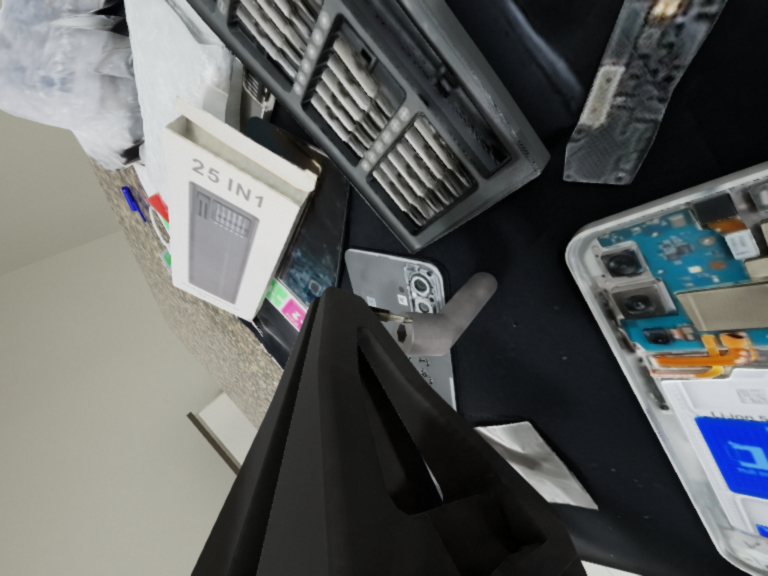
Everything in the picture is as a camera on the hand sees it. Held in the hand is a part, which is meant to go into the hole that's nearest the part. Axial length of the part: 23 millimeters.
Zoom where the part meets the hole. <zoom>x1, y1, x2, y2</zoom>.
<zoom>370, 270, 470, 370</zoom>
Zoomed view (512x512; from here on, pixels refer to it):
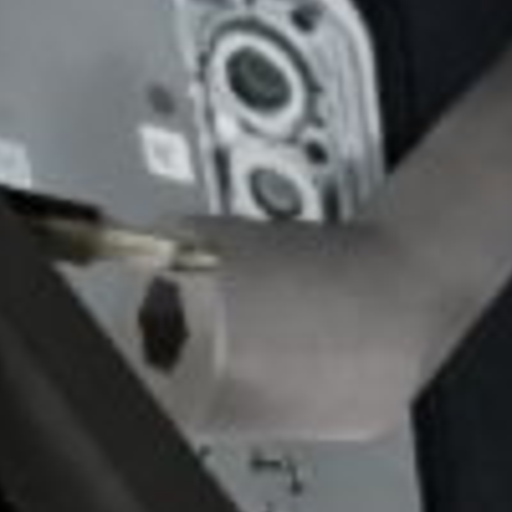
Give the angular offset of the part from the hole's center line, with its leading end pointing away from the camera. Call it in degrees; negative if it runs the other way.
-4
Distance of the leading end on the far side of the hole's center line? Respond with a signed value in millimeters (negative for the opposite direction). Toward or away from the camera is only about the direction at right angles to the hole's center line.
-9
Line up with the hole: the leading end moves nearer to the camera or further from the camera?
further
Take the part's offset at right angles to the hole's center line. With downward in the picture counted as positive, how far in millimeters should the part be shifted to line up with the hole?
+4 mm
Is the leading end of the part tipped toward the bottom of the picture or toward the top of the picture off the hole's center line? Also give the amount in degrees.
9 degrees down
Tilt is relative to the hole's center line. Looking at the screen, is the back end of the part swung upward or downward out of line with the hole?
upward
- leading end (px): (213, 263)
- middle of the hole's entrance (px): (162, 324)
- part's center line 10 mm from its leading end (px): (79, 233)
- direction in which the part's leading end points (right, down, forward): [0.91, 0.23, 0.33]
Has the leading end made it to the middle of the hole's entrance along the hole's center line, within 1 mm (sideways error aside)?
yes
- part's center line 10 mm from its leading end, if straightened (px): (81, 257)
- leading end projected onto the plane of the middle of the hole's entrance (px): (222, 264)
